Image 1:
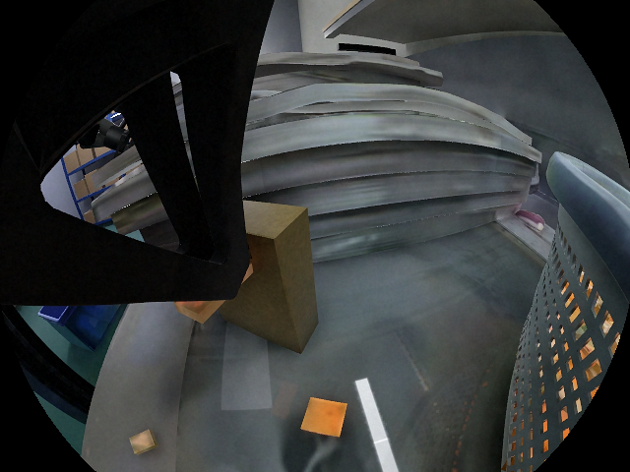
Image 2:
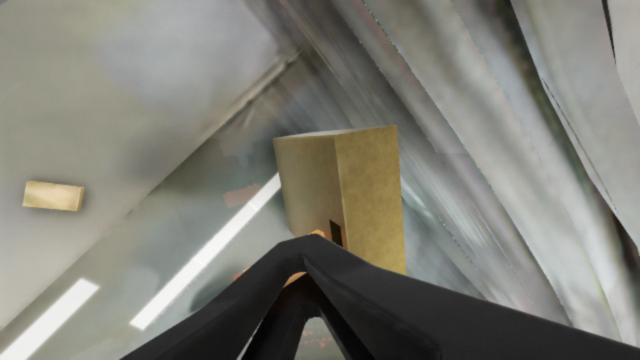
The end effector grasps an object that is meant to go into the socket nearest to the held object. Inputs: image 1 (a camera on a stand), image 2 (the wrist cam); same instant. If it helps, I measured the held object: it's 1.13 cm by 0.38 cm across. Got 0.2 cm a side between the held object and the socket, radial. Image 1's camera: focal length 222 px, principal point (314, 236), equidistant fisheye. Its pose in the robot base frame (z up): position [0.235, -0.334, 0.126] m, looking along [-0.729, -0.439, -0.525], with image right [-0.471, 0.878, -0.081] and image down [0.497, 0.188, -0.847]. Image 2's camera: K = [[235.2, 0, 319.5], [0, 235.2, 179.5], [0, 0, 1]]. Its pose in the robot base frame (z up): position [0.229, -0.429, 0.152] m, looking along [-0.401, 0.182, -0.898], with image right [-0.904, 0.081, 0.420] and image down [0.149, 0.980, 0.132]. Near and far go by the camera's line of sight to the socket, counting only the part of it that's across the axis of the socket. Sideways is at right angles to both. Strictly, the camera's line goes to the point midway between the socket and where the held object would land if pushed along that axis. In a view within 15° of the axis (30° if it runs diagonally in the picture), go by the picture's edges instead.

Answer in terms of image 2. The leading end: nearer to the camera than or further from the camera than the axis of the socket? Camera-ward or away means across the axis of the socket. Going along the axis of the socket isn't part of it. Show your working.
Image 2: leading end at (324, 244), socket at (337, 243)
Image 1: leading end at (239, 265), socket at (234, 246)
Let g be the gap along the axis, d the offset away from image 2's camera, and s the offset downward in image 2
s ≈ -1.2 mm
In image 2 it looks 4.6 mm out along the axis: 0.92 g + 0.38 d = 4.6
In image 1 it looks 6.6 mm across the axis (down is positive): 0.99 d + 0.12 s = 6.6
Solving: g = 2.2 mm, d = 6.8 mm
=> Further
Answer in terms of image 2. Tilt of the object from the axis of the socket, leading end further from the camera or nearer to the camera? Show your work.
If it were straight, the object would be seen about 71° from end-on
It's seen about 67° from end-on
Its rear end leans 71 - 67 = 4° nearer to the camera, so its leading end points further from the camera
=> Further
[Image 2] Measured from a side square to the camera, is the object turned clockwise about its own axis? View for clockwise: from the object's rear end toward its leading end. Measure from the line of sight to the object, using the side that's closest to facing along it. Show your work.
Across its leading end, its midline runs from (320, 230) to (327, 257)
Square to the camera, that would run from (316, 230) to (332, 258)
So it's rolled about 34° clockwise
=> Yes
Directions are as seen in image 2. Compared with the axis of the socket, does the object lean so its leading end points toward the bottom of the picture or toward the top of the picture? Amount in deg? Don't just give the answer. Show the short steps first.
Leading end at (324, 244)
10 mm back along its center line: (301, 258)
If it were straight, that would be at (298, 253)
The difference has a component of 5.2 px toward the bottom of the picture
At about 3.0 px/mm, that's 5.2 / 3.0 = 1.7 mm
Its rear end leans asin(1.7 / 10) = 10° that way, so its leading end points toward the top of the picture
=> Up, 10°
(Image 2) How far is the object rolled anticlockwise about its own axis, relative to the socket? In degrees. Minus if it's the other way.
0
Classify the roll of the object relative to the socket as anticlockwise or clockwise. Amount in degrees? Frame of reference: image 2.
0°
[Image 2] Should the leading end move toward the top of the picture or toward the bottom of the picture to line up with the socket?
Down
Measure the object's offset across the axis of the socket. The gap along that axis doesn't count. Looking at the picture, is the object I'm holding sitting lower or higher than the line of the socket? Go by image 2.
higher
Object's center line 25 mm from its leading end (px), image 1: (194, 306)
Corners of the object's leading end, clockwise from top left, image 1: (227, 258), (251, 263), (253, 272), (229, 266)
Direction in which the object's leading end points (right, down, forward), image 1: [0.31, -0.39, 0.87]
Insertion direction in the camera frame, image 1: [0.41, -0.51, 0.76]
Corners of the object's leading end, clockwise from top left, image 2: (317, 229), (323, 232), (330, 259), (324, 255)
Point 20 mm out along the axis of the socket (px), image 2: (280, 263)
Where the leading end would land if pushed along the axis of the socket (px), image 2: (329, 242)
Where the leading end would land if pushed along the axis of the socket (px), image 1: (243, 261)
